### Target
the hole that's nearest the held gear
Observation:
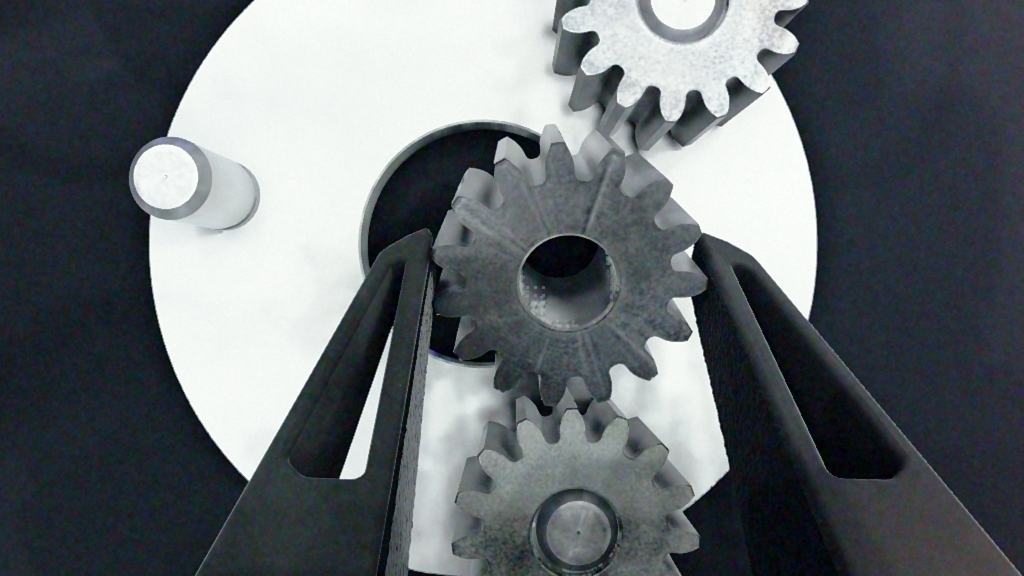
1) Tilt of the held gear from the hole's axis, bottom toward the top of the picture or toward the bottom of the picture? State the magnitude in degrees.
up, 18 degrees

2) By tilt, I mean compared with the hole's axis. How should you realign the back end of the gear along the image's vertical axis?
Tilt it up

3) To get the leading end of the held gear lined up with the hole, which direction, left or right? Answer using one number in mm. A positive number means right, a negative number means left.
-14.8

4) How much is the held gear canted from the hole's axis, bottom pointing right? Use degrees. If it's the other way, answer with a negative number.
0
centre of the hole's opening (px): (482, 243)
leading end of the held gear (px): (558, 239)
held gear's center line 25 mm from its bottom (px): (567, 280)
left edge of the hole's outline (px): (359, 243)
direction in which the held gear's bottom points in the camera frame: [0.01, -0.32, 0.95]
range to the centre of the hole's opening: 14.6 cm
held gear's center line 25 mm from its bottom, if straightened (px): (569, 228)
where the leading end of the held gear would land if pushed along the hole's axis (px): (555, 243)
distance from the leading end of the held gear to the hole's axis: 14.8 mm
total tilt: 18 degrees
